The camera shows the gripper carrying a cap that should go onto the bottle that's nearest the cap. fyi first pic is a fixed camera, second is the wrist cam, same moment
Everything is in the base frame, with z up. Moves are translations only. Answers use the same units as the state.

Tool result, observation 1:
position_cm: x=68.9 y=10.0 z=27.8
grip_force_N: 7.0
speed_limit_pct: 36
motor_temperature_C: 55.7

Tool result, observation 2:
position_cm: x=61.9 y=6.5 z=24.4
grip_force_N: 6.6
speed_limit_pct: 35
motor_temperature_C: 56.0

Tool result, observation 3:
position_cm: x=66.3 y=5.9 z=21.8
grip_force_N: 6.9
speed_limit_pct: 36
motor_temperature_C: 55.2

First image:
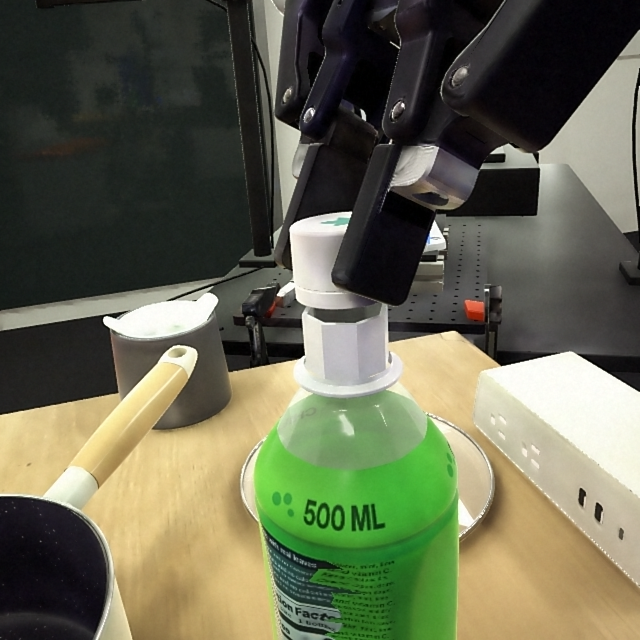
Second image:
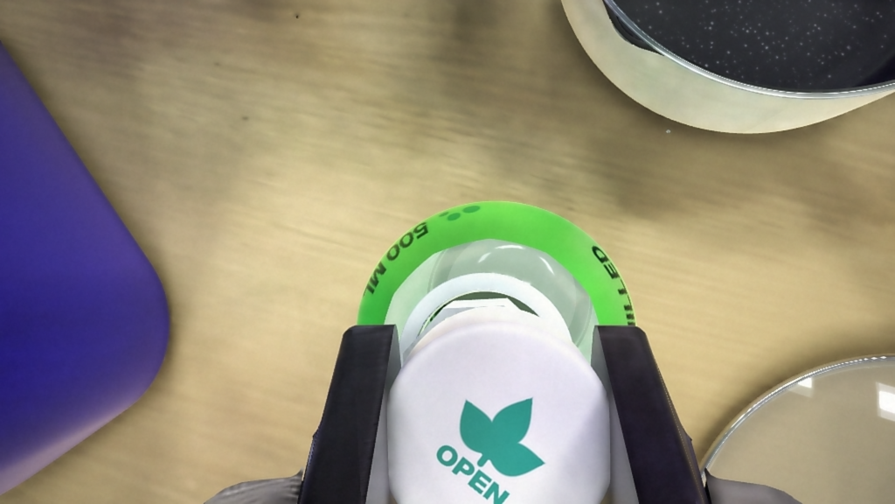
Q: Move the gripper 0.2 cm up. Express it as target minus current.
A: x=0.0 y=0.0 z=0.2
